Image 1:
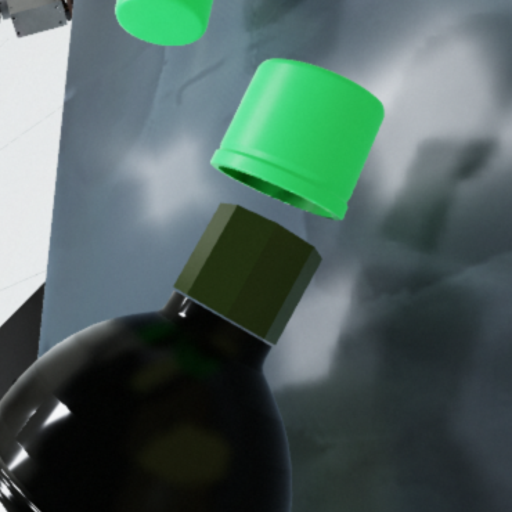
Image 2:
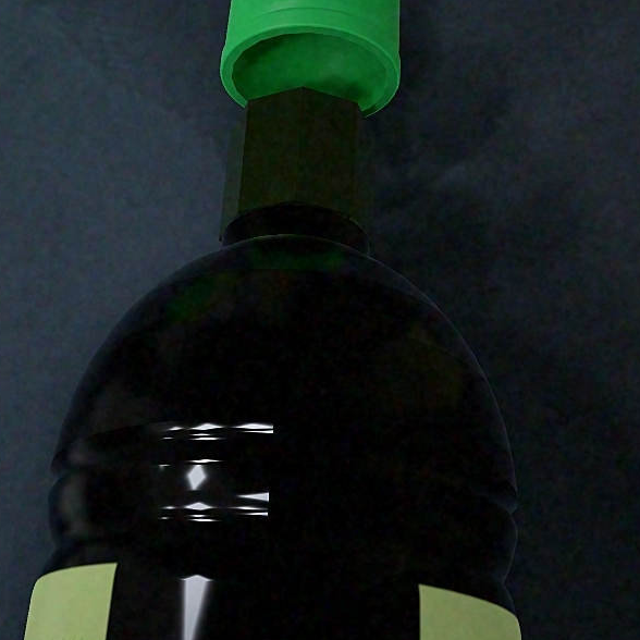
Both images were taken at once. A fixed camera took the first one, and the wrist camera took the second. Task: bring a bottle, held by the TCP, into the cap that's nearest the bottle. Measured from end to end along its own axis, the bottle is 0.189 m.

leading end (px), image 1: (270,230)
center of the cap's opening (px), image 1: (274,191)
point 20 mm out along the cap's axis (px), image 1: (235,275)
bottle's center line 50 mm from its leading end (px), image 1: (159,434)
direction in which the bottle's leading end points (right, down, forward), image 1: [0.50, -0.86, 0.11]
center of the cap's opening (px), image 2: (308,80)
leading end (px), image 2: (302,135)
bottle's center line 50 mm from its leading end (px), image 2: (285,407)
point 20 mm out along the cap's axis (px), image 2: (300,187)
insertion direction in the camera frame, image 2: [0.10, -0.96, 0.28]
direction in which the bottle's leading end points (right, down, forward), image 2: [0.08, -0.91, 0.40]
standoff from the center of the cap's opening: 8 mm
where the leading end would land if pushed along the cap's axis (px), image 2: (305,95)
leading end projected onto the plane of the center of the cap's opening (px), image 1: (285,198)
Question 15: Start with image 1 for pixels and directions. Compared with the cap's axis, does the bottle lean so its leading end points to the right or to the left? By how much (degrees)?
right, 4.1 degrees
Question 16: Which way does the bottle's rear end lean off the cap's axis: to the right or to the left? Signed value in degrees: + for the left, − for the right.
4.1
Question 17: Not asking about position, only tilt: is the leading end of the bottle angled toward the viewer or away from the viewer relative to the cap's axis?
away
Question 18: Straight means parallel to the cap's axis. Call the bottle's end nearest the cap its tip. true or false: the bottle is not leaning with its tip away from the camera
false
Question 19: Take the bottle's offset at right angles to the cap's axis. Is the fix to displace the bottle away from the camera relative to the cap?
No
